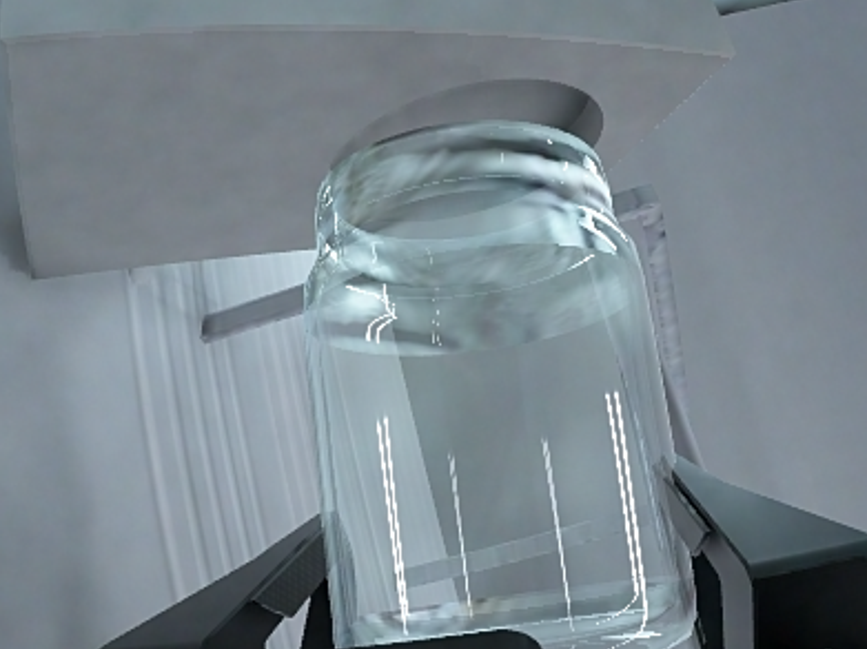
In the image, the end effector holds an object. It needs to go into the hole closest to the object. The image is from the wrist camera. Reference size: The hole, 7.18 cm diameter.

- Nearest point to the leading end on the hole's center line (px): (478, 198)
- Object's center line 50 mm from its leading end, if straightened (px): (513, 388)

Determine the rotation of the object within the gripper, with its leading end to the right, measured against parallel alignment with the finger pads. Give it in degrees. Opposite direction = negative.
1
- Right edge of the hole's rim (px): (603, 123)
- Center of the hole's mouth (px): (466, 158)

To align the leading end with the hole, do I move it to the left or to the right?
Right

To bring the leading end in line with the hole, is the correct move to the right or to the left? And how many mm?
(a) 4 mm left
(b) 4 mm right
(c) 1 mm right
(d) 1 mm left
b
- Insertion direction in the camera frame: [-0.25, -0.95, 0.19]
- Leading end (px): (459, 190)

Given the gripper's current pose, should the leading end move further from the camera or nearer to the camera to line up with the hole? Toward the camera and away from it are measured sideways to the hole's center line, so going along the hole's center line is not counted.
Further

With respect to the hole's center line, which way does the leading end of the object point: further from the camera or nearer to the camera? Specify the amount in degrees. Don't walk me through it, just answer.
Further, 1 degree
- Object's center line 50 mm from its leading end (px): (486, 393)

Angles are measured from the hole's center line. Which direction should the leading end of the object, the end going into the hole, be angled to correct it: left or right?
left

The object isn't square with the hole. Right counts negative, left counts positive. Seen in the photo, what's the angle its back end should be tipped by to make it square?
-7°
